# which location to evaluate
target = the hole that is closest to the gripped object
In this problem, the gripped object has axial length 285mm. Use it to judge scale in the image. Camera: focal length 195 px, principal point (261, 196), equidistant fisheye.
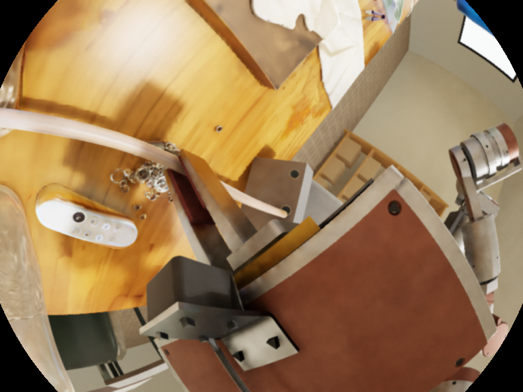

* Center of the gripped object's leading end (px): (284, 214)
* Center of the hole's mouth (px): (285, 210)
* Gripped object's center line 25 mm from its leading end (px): (274, 210)
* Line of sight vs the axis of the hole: 21°
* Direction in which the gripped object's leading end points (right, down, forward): [0.53, 0.24, 0.81]
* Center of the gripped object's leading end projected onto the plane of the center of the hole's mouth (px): (284, 214)
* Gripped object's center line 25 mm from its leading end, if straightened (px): (276, 212)

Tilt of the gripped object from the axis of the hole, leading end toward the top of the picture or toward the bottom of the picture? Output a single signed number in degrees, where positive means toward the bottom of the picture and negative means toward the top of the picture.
1

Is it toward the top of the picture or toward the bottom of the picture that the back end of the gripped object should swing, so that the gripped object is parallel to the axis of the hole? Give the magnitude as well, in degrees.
1° down

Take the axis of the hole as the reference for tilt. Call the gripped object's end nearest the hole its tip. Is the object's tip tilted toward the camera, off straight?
Yes.
